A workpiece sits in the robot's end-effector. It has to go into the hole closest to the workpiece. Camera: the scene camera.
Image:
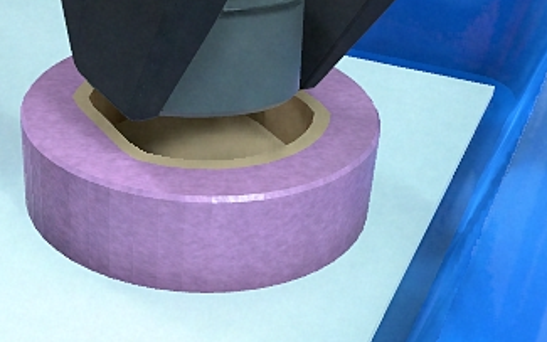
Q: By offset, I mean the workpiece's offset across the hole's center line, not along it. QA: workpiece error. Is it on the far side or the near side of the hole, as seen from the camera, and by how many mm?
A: Near side, 4 mm

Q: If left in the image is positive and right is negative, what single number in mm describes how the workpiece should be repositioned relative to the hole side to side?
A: -1 mm

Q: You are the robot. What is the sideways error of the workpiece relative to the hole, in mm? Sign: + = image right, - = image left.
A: -1 mm

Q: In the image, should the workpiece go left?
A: No

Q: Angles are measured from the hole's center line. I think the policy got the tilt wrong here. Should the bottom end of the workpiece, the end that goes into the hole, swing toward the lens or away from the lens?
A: away

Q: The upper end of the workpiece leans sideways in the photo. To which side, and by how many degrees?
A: Left, 1.5°
